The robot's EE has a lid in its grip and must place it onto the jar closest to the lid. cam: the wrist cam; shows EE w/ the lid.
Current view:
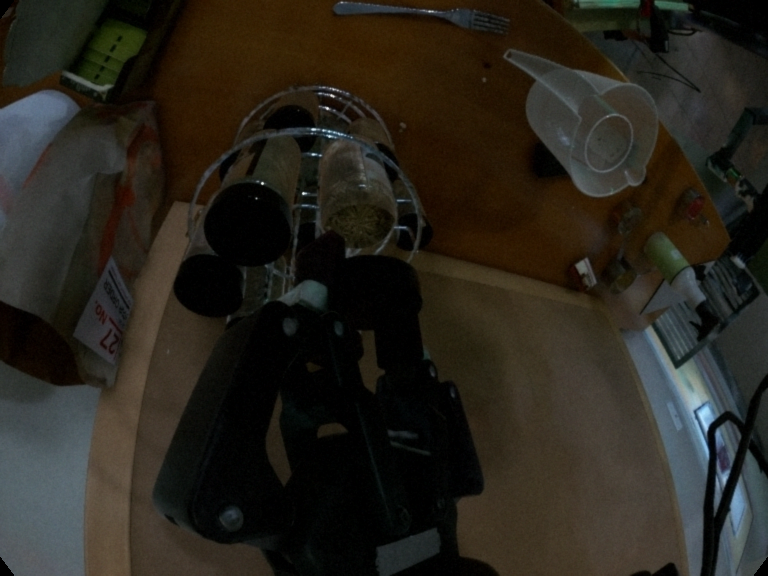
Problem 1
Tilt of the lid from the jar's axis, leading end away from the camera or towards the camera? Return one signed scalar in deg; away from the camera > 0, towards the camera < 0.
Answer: -11
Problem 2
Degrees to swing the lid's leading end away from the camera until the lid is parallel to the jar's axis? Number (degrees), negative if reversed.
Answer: 11
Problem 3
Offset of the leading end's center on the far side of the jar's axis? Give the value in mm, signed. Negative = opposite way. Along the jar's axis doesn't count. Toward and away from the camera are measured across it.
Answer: 0
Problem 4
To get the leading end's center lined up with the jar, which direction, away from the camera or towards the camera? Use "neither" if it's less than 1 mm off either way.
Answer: neither
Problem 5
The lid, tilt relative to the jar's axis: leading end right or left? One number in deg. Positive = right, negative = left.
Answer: 5
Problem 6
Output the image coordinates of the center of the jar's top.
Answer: (359, 222)
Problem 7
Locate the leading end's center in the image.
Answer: (367, 284)
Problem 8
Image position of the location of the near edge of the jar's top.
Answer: (355, 193)
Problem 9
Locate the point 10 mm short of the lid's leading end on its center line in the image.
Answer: (368, 305)
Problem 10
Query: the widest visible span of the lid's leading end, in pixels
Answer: 105 px
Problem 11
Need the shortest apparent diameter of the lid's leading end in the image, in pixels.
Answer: 54 px
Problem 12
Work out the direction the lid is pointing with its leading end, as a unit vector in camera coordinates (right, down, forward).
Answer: [-0.07, -0.87, 0.49]
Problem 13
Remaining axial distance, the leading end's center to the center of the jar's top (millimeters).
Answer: 45 mm
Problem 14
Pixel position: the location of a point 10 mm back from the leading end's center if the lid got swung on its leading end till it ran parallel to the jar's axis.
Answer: (370, 302)
